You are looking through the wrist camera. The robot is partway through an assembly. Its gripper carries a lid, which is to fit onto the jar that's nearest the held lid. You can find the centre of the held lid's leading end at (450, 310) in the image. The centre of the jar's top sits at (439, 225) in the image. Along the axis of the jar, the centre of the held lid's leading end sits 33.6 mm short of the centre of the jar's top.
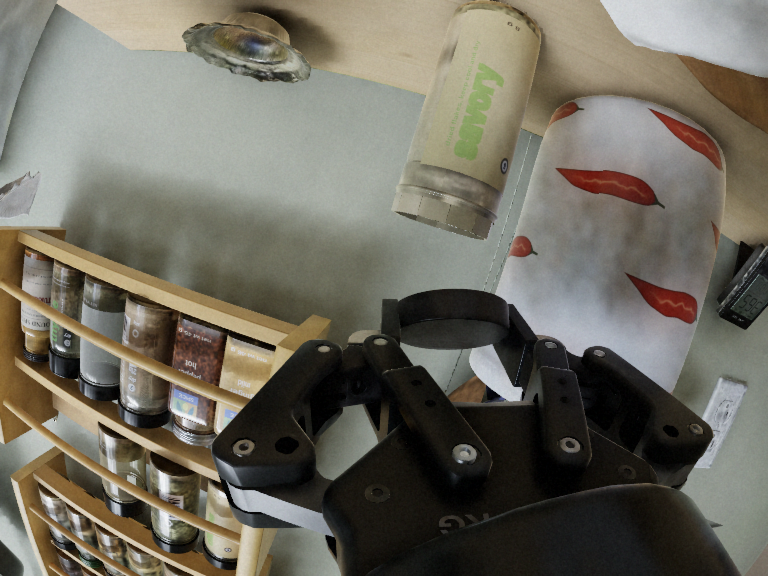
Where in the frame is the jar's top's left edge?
(391, 211)

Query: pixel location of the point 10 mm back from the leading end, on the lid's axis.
(451, 332)

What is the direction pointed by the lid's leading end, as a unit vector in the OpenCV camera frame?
[0.04, -0.92, 0.39]

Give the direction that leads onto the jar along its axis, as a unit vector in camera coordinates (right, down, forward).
[0.29, -0.95, -0.13]

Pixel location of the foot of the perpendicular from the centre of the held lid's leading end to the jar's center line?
(416, 299)

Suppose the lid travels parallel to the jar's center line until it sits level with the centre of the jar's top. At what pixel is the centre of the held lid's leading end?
(474, 236)

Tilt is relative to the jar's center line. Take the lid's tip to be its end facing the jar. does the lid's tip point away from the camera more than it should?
yes

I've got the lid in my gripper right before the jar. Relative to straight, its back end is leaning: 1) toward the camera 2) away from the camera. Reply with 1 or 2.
1

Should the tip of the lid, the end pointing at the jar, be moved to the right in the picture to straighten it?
Yes

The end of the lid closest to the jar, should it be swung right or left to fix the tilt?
It should be swung right.

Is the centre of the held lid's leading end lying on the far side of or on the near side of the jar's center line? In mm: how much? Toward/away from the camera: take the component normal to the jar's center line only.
Hard to tell from this view: probably between 19 mm to the near side and 3 mm to the far side. A closer look or another angle would help.

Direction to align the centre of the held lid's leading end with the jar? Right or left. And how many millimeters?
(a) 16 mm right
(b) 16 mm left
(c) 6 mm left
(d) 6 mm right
b

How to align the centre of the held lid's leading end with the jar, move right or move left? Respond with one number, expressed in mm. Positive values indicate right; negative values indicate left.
-16

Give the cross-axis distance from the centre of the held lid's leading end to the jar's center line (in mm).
16 mm
